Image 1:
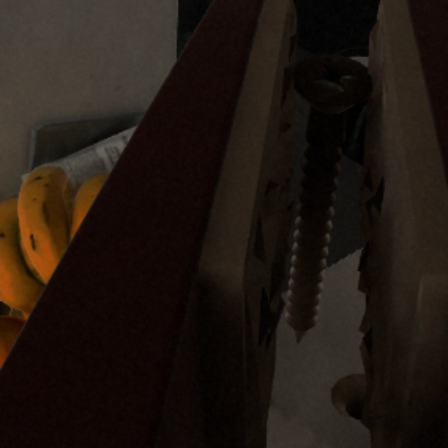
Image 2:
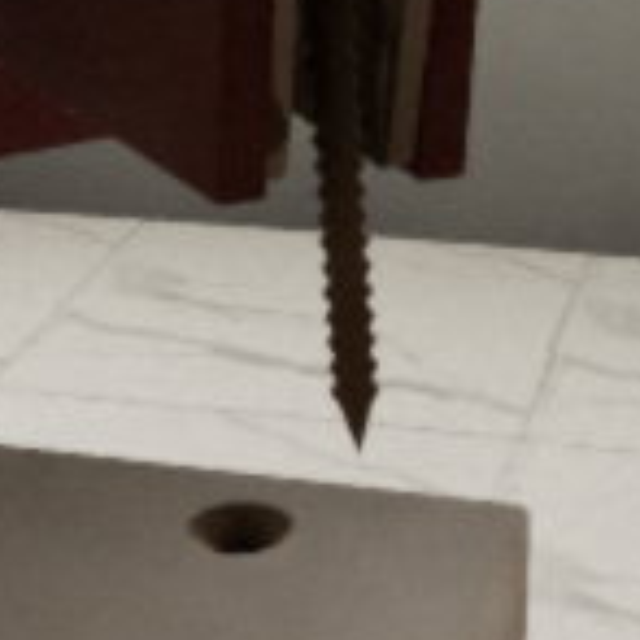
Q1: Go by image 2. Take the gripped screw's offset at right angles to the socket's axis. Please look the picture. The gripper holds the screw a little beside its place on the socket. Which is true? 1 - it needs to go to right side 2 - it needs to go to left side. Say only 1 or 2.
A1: 2

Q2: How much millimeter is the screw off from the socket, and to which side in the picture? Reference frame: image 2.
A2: 9 mm to the right

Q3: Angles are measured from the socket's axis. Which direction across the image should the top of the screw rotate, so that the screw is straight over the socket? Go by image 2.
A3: Right

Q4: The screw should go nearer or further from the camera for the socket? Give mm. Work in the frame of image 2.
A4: Nearer, 1 mm.

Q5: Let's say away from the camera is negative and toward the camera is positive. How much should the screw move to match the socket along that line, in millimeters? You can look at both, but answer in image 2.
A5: +1 mm

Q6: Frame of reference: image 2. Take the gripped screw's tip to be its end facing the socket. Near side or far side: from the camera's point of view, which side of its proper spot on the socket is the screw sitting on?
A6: Far side

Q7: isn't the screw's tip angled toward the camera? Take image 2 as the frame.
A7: yes

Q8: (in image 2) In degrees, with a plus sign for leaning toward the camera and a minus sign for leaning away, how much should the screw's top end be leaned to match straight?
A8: +6°
